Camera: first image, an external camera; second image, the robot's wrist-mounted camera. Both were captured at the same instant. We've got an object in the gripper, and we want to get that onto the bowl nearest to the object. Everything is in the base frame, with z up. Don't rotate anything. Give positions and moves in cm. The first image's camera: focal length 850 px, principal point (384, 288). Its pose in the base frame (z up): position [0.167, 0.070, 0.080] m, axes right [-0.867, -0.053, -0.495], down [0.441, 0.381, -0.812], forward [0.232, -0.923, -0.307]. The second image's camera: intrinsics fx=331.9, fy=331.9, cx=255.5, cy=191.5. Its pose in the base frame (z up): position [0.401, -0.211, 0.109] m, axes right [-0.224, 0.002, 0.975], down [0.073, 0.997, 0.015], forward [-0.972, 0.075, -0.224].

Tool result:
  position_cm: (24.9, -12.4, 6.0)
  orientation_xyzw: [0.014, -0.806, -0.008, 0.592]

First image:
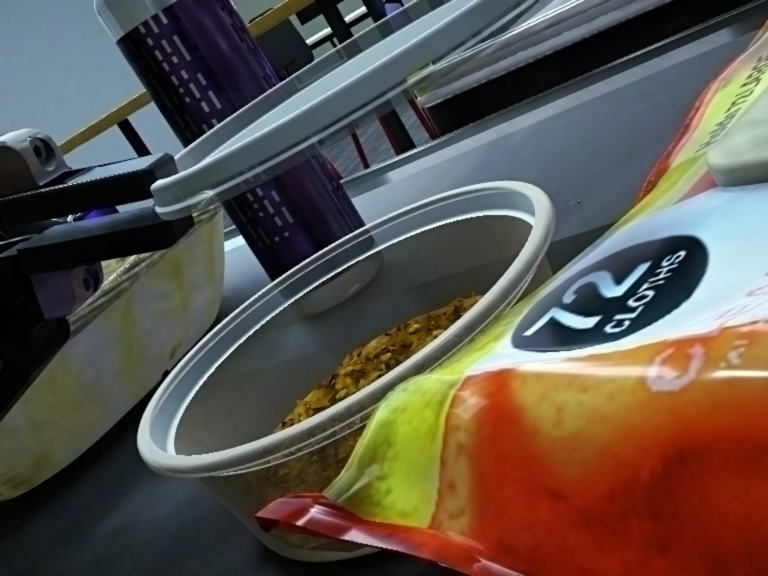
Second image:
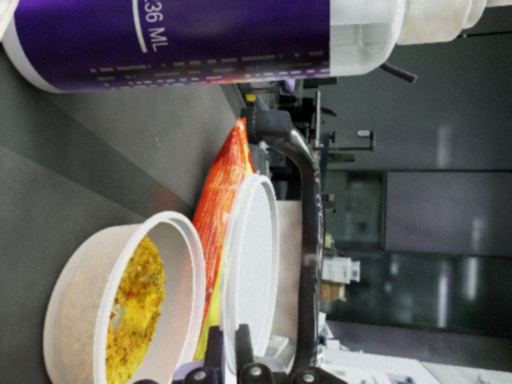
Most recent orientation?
[0.014, -0.806, -0.008, 0.592]
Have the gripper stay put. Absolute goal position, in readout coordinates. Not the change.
(24.9, -12.4, 6.0)
